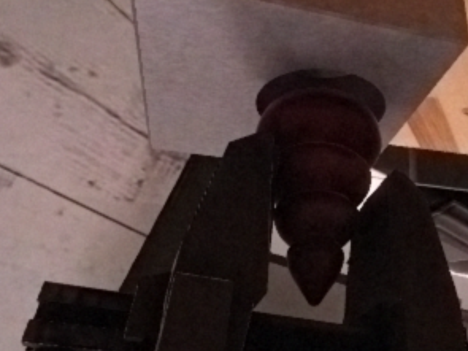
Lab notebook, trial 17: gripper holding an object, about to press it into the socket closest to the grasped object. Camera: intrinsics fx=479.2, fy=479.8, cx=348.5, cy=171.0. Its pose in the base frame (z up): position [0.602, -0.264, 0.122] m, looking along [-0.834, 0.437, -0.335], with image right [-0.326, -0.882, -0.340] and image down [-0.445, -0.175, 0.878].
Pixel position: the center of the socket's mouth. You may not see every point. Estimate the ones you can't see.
[321, 108]
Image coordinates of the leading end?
[319, 122]
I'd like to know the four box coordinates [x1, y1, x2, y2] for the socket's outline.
[256, 68, 385, 140]
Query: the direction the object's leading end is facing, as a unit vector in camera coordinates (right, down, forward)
[-0.01, -0.82, 0.57]
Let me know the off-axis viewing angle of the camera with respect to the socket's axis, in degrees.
57°
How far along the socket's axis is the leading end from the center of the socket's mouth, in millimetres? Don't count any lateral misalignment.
4.6 mm
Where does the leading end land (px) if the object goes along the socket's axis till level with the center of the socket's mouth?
[319, 108]
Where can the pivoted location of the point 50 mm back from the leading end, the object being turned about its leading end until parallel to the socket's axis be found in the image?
[315, 304]
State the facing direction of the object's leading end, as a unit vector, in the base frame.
[-0.10, 0.40, -0.91]
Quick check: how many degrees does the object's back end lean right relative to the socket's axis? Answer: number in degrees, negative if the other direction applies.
0
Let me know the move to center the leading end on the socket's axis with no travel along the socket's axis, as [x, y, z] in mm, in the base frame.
[-0.3, -0.3, -0.1]
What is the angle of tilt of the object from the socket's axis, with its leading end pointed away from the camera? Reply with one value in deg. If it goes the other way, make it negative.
9
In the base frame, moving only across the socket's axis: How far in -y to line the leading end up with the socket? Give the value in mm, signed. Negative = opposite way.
0.3
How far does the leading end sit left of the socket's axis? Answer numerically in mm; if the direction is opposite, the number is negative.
0.4
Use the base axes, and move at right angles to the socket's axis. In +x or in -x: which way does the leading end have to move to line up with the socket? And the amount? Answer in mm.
-x, 0.3 mm
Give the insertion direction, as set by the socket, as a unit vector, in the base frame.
[0.05, 0.35, -0.93]
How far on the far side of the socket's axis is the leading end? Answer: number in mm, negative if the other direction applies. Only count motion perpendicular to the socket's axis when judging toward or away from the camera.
-0.2
